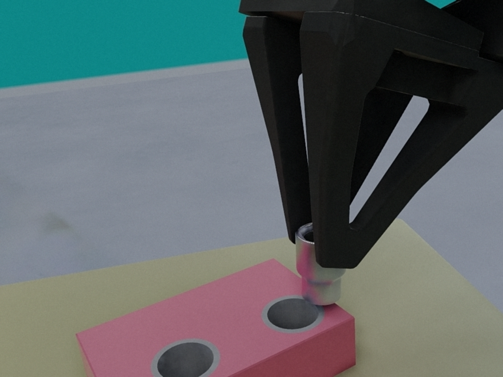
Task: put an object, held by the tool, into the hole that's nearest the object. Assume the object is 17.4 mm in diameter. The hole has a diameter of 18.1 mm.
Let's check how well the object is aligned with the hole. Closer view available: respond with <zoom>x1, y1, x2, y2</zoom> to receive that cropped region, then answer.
<zoom>260, 217, 420, 377</zoom>
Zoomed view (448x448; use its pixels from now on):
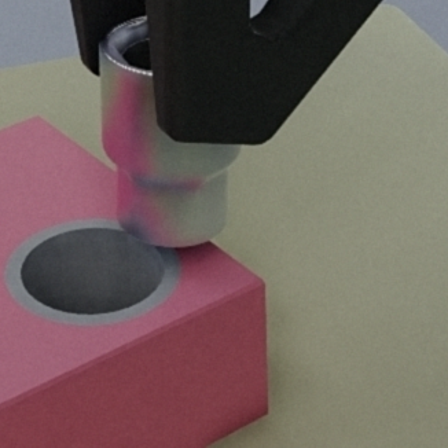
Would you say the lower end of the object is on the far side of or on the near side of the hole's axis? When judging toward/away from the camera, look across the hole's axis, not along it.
far side
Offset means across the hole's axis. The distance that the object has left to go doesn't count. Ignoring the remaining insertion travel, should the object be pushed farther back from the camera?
No.
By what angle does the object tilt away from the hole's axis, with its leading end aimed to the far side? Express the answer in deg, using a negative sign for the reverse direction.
-1
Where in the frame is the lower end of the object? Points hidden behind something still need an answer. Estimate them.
(172, 216)
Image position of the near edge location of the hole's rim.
(93, 314)
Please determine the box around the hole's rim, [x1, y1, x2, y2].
[20, 227, 164, 314]
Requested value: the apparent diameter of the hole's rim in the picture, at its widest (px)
144 px
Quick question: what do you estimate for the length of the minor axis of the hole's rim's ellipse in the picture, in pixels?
86 px
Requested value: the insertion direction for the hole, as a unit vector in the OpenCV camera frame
[0.09, 0.92, 0.38]
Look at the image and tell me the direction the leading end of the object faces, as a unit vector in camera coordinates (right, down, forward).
[0.05, 0.93, 0.37]
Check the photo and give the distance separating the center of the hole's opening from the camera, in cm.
19.2 cm
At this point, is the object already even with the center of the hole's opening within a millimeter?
no
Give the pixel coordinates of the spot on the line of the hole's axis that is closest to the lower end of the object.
(90, 245)
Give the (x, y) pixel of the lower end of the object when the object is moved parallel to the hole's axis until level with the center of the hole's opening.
(173, 240)
